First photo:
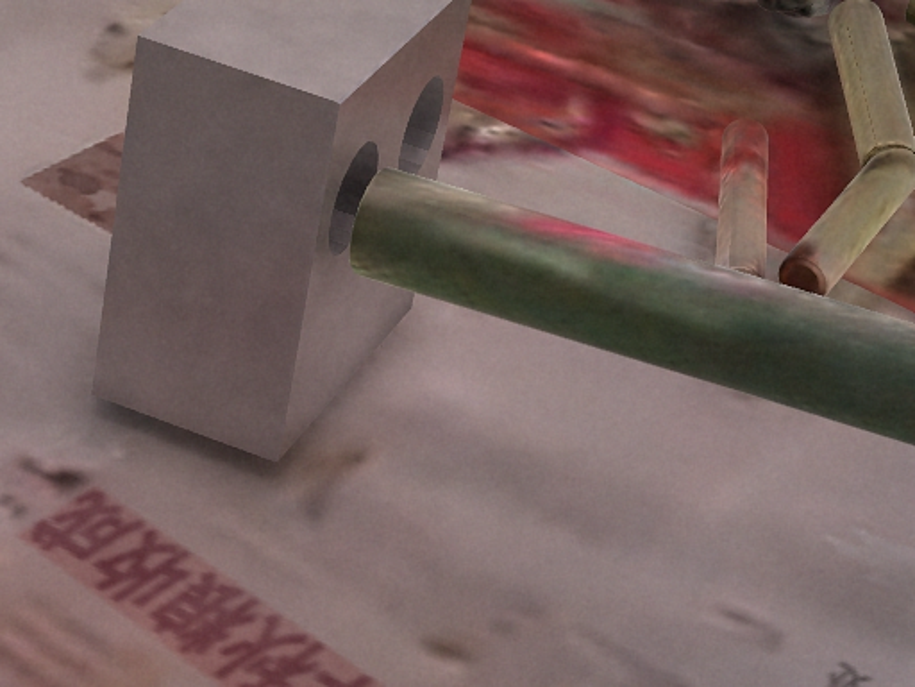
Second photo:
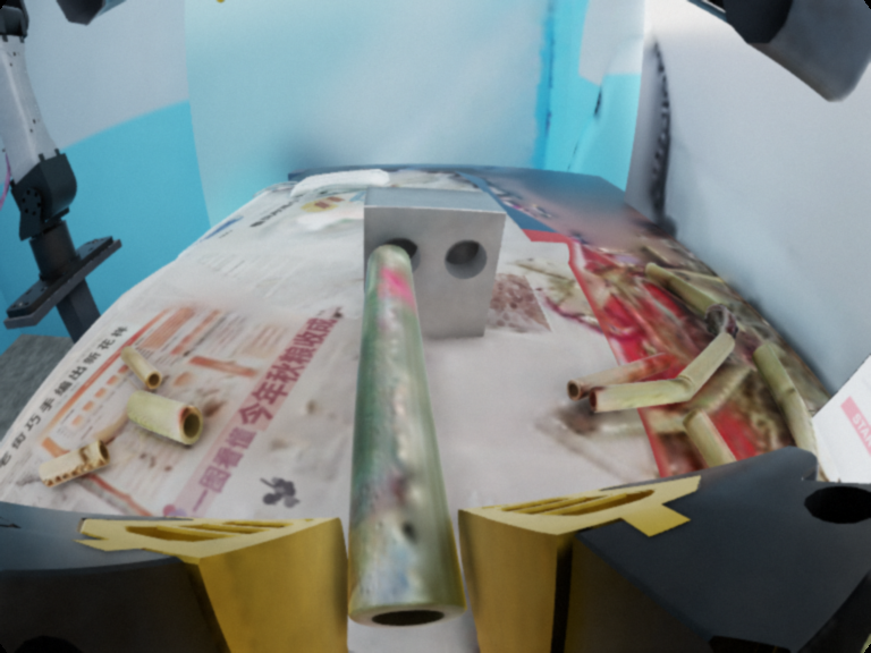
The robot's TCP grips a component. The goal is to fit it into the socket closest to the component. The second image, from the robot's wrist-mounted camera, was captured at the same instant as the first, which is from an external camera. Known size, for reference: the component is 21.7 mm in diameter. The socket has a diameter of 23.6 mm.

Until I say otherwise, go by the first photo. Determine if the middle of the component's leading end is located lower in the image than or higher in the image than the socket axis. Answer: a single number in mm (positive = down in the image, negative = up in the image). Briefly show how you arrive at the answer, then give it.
Leading end at [370, 220], socket at [353, 198]
Gap along the axis ≈ 5.9 mm
Pushed straight in, it lands at [343, 211]
Its miss has a component of 15.4 px down in the image
Scale that way ≈ 5.11 px/mm
Offset = 15.4 / 5.11 = 3.0 mm
=> 3.0
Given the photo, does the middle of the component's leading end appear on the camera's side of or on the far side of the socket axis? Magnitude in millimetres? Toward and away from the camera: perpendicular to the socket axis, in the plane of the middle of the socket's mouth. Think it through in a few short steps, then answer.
The first photo: leading end at [370, 220], socket at [353, 198]
The second photo: leading end at [389, 263], socket at [398, 258]
Let g be the gap along the axis, d the offset away from the first photo's camera, and s the offset downward in the first photo
s ≈ 3.0 mm
In the first photo it looks 4.5 mm out along the axis: 0.96 g + 0.27 d = 4.5
In the second photo it looks -5.1 mm across the axis (right is positive): 0.8 d - 0.6 s = -5.1
Solving: g = 5.8 mm, d = -4.1 mm
=> camera's side, 4.1 mm
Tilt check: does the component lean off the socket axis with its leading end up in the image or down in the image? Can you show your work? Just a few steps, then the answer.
Leading end at [370, 220]
50 mm back along its center line: [611, 293]
If it were straight, that would be at [609, 302]
The difference has a component of 9.5 px up in the image
At about 5.25 px/mm, that's 9.5 / 5.25 = 1.8 mm
Its back end leans asin(1.8 / 50) = 2° that way, so its leading end points down in the image
=> down
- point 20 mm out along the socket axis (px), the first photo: [447, 230]
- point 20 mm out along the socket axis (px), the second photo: [400, 275]
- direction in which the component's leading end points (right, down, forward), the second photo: [-0.12, -0.53, 0.84]
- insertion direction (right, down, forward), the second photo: [-0.13, -0.57, 0.81]
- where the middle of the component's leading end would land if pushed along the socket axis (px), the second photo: [388, 259]
